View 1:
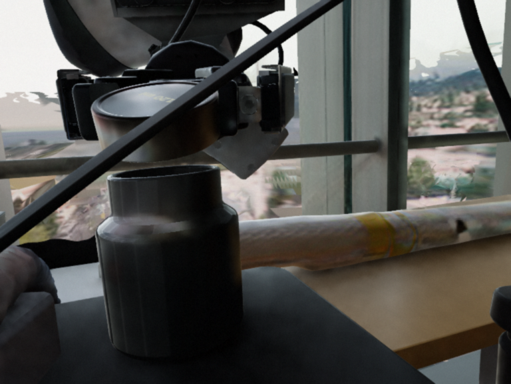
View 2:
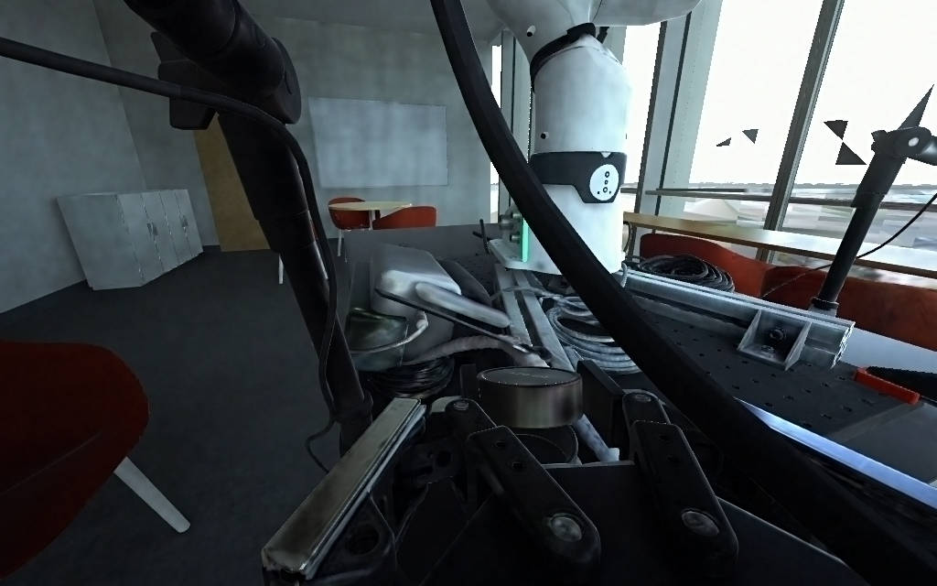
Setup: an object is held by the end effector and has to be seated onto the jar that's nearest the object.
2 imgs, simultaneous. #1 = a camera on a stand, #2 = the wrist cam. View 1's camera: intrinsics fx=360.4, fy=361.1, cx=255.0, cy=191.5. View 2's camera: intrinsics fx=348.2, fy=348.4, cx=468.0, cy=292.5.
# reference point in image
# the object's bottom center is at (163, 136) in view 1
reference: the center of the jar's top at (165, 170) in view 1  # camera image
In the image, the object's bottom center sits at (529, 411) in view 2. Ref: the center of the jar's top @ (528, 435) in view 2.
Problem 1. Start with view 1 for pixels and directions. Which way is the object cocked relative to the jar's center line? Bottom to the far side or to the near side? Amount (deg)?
Far side, 21.4°
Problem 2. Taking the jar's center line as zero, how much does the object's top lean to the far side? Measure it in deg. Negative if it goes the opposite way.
-21.4
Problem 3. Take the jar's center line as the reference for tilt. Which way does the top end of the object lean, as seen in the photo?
Left
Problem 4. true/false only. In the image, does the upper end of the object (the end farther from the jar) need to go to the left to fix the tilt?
false
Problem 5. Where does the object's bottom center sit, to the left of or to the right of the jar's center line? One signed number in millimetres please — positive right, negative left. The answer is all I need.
0
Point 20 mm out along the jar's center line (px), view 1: (161, 121)
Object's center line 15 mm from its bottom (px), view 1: (157, 100)
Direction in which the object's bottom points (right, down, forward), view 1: [0.02, 0.85, 0.52]
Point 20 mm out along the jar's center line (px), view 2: (530, 399)
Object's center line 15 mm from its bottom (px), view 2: (528, 377)
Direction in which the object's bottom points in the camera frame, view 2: [0.02, 1.00, -0.05]
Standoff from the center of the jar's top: 14 mm
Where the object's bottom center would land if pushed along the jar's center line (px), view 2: (527, 435)
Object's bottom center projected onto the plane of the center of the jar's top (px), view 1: (166, 169)
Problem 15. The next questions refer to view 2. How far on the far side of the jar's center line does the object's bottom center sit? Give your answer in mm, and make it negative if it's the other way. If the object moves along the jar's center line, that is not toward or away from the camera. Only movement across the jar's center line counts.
0
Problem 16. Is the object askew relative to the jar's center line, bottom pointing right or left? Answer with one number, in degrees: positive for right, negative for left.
4.9
